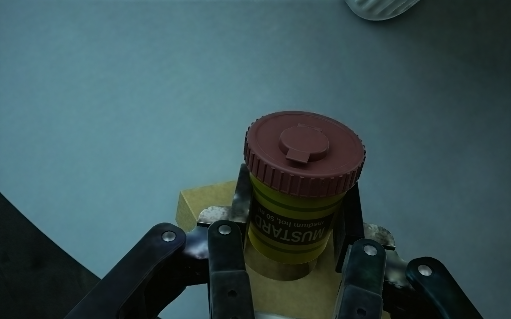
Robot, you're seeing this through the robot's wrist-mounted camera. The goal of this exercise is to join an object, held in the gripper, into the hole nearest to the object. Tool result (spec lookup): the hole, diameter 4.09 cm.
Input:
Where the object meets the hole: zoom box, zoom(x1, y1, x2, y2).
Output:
zoom(170, 70, 380, 280)
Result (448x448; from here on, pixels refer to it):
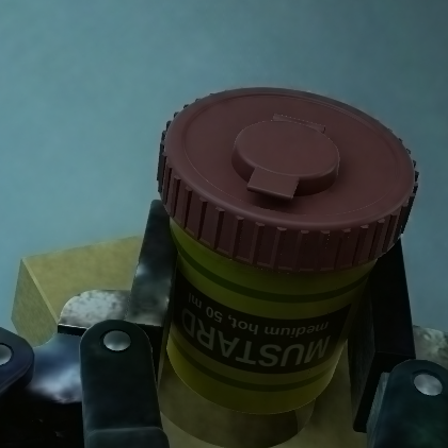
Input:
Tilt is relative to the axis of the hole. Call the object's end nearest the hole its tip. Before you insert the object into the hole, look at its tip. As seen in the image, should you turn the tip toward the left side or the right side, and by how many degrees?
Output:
The left side, 8 degrees
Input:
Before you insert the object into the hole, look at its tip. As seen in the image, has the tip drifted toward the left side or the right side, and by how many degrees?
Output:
The right side, 8 degrees
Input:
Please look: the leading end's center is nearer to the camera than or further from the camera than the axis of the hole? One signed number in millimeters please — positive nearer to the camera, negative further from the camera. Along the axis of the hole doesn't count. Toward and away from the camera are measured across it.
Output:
-2.3
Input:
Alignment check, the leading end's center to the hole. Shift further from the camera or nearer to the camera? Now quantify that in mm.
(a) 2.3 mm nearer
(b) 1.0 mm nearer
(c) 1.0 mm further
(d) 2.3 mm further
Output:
a
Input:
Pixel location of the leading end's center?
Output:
(249, 350)
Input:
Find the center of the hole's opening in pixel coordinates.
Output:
(228, 372)
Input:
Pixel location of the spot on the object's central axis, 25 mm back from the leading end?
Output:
(266, 266)
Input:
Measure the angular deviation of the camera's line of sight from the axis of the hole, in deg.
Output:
43°
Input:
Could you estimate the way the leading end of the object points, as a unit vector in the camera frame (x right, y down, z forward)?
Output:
[-0.10, 0.80, 0.59]
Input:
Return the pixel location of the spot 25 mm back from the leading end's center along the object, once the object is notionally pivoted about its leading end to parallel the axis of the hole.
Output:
(282, 271)
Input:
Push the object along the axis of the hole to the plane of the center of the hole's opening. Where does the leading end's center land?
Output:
(241, 370)
